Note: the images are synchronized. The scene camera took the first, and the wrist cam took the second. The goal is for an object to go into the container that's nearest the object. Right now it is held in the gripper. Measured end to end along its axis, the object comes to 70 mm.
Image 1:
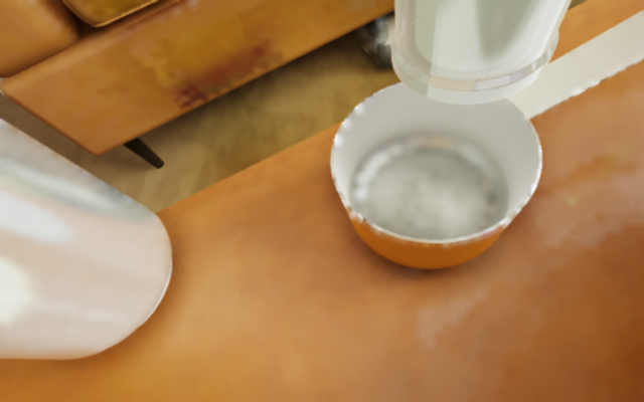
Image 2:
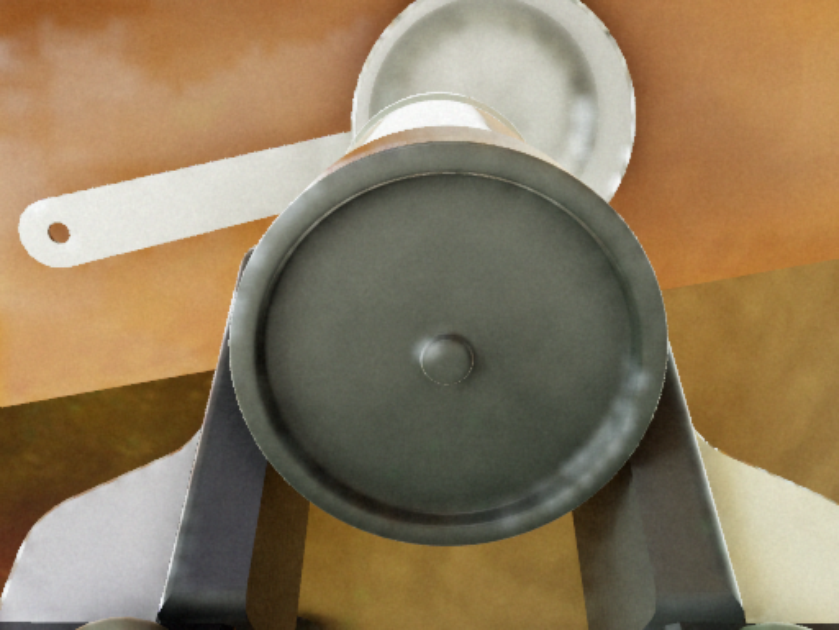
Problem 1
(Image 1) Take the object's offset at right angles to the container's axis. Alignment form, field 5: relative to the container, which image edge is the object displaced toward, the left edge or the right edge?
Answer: Right edge
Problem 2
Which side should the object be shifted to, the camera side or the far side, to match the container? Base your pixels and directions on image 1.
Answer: The camera side, 13 mm.
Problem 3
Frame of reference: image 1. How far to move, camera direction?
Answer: 13 mm toward the camera.
